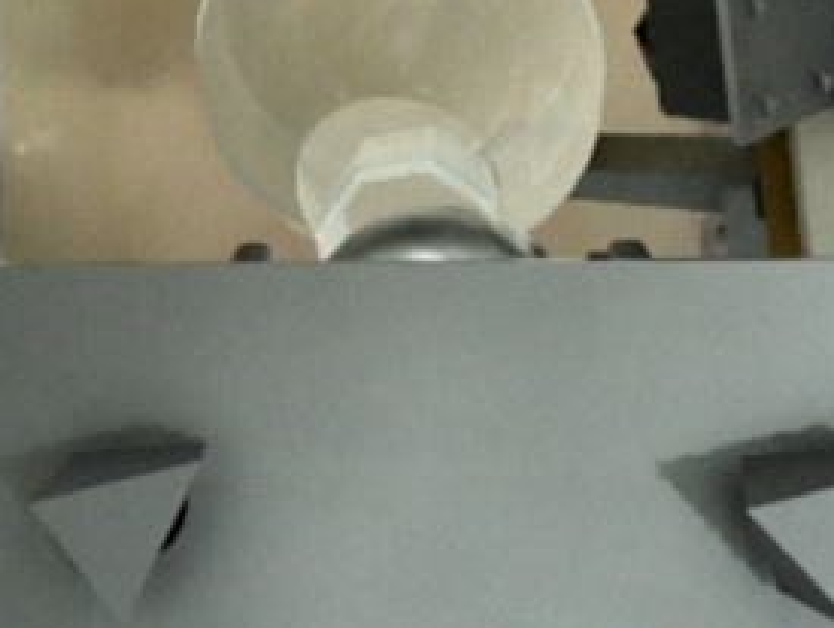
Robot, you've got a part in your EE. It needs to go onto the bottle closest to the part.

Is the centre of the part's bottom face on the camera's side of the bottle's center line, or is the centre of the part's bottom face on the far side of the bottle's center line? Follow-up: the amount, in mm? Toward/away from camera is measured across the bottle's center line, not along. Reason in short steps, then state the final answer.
Leading end at [441, 333], bottle at [411, 254]
Gap along the axis ≈ 24.2 mm
Pushed straight on, it lands at [443, 253]
Its miss has a component of 4.2 px towards the camera
Scale that way ≈ 7.78 px/mm
Offset = 4.2 / 7.78 = 0.5 mm
So: camera's side, 0.5 mm
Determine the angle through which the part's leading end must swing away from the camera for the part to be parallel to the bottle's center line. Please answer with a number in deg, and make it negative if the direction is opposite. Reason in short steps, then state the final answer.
If it were straight, the part would be seen about 23° from end-on
It's seen about 32° from end-on
Its tail end leans 32 - 23 = 9° away from the camera, so its leading end points towards the camera
So: 9
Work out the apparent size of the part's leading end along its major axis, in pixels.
280 px
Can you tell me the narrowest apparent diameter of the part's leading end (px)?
250 px
